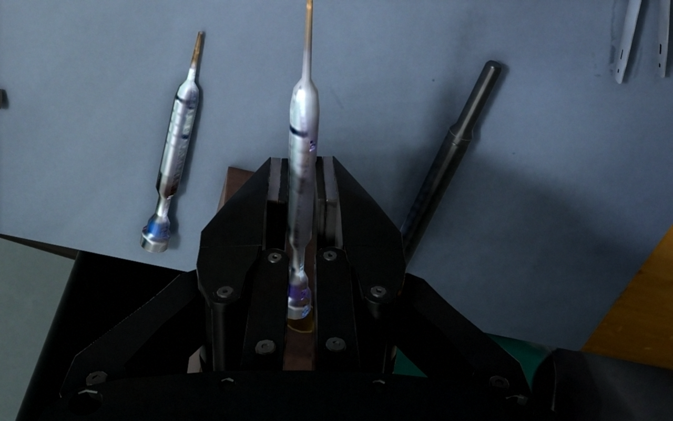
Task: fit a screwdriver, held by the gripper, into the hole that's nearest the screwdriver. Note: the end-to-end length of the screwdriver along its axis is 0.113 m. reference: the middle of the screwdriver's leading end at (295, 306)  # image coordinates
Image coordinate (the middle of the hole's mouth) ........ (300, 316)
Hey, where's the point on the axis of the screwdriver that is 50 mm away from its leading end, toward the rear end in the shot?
(299, 197)
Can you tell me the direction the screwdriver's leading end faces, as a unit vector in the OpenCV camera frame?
[-0.07, 0.72, 0.69]
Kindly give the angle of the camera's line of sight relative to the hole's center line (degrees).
45°
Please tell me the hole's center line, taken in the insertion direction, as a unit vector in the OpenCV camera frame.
[-0.30, 0.75, 0.59]
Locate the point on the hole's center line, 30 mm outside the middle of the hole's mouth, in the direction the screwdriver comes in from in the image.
(326, 252)
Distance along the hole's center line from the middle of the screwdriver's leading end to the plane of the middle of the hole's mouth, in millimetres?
3.7 mm
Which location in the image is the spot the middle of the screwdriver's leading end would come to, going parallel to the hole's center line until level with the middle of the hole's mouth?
(292, 314)
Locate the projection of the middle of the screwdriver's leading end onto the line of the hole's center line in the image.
(303, 309)
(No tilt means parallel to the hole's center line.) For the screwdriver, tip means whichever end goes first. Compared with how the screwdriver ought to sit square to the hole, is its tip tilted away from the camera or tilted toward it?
Away from the camera
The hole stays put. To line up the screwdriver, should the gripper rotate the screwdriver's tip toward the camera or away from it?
Rotate the tip 9° toward the camera.
